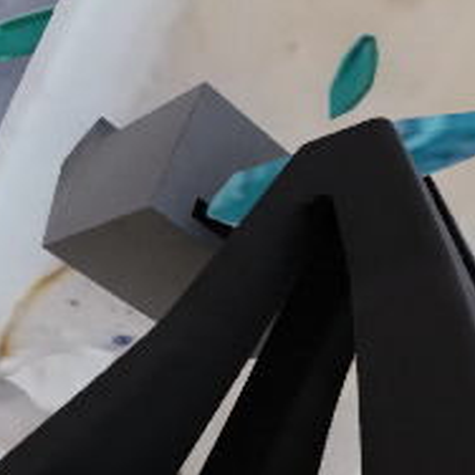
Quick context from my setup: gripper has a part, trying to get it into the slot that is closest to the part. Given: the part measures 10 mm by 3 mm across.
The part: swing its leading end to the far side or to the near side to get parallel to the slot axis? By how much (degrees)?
far side, 11°
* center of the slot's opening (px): [218, 223]
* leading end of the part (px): [211, 211]
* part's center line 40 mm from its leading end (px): [433, 143]
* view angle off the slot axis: 41°
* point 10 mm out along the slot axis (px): [257, 211]
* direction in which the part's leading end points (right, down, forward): [-0.78, 0.30, 0.55]
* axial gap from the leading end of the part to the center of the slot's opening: 2 mm
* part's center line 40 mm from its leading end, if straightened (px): [406, 143]
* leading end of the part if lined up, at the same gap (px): [224, 221]
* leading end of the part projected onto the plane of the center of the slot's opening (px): [204, 213]
